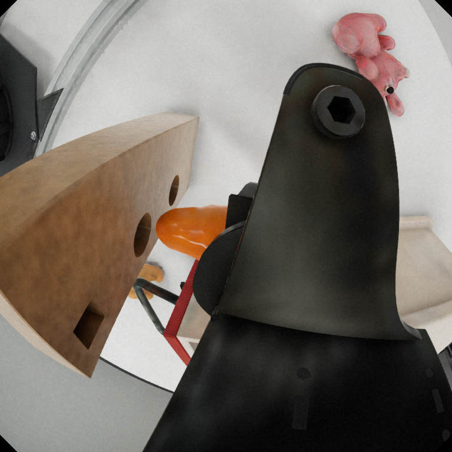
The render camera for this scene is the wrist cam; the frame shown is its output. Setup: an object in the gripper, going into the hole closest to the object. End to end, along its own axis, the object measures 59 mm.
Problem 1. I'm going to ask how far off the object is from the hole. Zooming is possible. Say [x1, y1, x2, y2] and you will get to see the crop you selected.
[100, 160, 230, 290]
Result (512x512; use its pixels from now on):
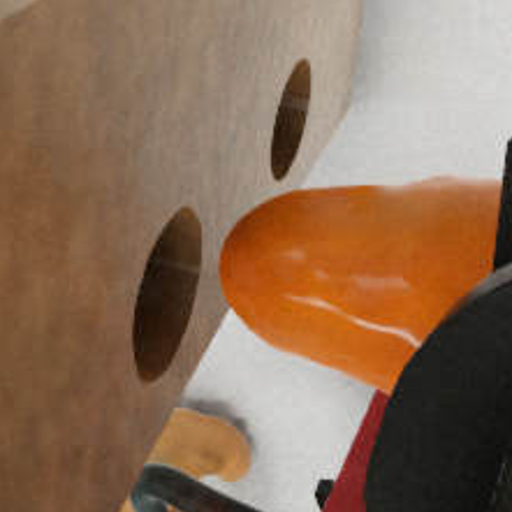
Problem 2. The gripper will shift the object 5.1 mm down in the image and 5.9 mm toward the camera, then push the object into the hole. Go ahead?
No. That move goes the wrong way. Tilt the object's rear end 4° down in the image and 9° toward the camera, pivoting on its leading end. Shift the object 5.1 mm down in the image and 5.9 mm away from the camera. Then push it straight in.
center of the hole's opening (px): [168, 295]
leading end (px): [220, 256]
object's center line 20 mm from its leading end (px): [418, 291]
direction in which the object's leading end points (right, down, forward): [-0.97, -0.17, -0.19]
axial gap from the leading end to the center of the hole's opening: 6.4 mm
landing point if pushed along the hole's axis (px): [162, 242]
